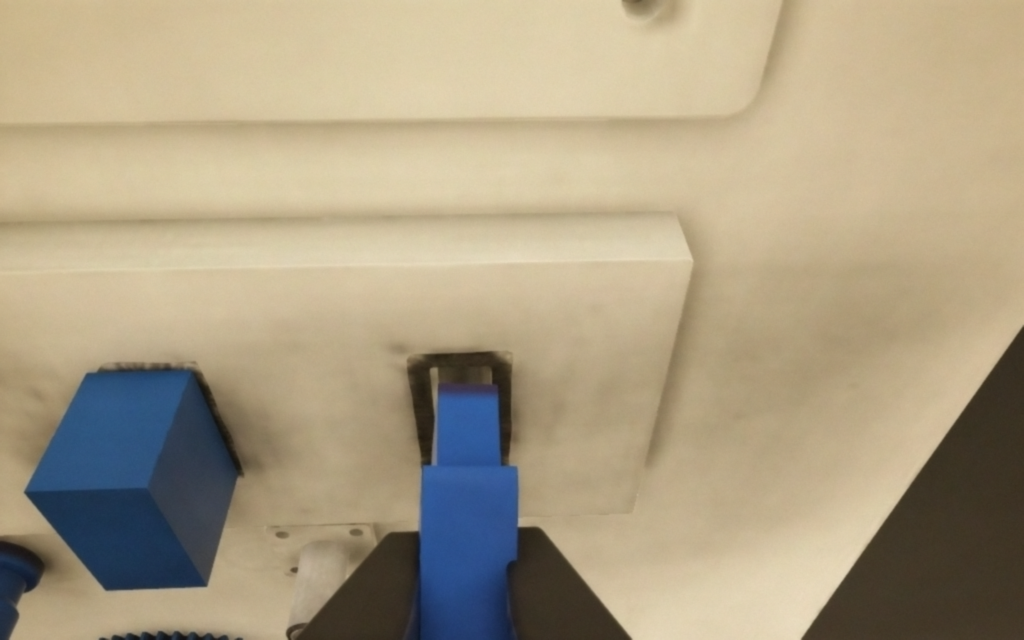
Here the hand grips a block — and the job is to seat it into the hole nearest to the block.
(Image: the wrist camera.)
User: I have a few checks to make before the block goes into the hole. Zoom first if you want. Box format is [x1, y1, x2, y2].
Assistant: [170, 140, 670, 640]
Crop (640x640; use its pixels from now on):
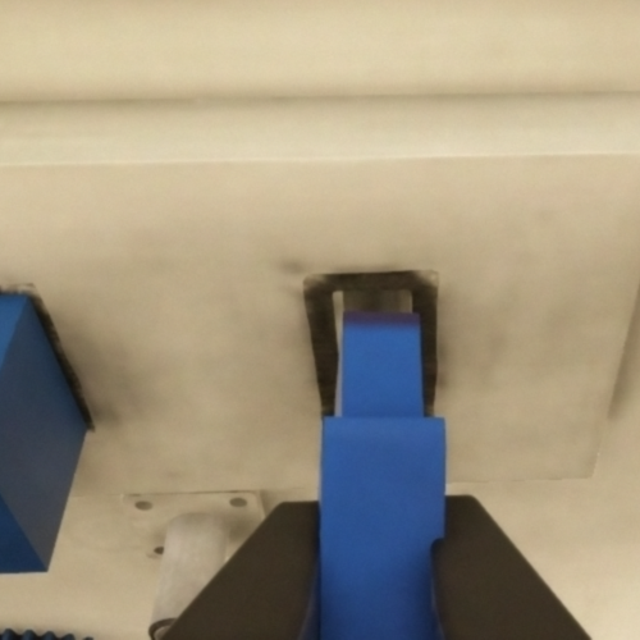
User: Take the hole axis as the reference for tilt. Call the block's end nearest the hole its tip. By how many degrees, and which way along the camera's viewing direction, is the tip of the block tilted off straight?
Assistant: 12° toward the camera
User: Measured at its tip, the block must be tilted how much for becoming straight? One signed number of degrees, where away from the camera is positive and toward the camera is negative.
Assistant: +12°
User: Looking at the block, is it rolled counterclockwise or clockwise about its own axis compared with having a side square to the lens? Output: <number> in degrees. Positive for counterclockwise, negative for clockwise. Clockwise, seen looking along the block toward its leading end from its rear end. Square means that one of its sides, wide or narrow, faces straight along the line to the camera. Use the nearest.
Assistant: -4
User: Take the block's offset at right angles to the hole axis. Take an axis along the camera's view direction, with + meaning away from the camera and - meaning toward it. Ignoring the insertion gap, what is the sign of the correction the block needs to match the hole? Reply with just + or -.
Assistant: +
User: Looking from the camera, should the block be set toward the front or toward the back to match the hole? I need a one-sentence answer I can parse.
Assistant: It should be set toward the back.
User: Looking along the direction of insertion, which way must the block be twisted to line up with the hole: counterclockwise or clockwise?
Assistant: counterclockwise
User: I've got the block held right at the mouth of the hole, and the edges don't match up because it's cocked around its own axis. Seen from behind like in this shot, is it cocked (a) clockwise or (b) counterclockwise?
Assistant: a
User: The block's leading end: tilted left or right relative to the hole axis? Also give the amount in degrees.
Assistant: 1 degree left
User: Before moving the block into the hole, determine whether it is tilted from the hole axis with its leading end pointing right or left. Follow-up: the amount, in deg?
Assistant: 1 degree left
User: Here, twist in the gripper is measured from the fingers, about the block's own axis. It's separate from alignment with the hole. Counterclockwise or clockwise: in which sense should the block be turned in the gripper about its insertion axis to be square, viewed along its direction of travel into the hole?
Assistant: Counterclockwise
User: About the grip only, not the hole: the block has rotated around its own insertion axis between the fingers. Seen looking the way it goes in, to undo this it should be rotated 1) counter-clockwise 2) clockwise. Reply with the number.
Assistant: 1
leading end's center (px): (373,360)
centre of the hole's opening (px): (375,356)
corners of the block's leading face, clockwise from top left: (343,311), (419,313), (399,401), (334,401)
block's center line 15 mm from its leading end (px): (374,525)
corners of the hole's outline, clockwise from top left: (330,291), (412,288), (413,413), (343,415)
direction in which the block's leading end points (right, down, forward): [-0.05, -0.83, 0.56]
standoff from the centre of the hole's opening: 4.2 mm
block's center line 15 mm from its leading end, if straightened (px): (372,509)
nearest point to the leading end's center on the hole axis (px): (375,391)
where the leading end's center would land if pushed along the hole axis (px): (373,325)
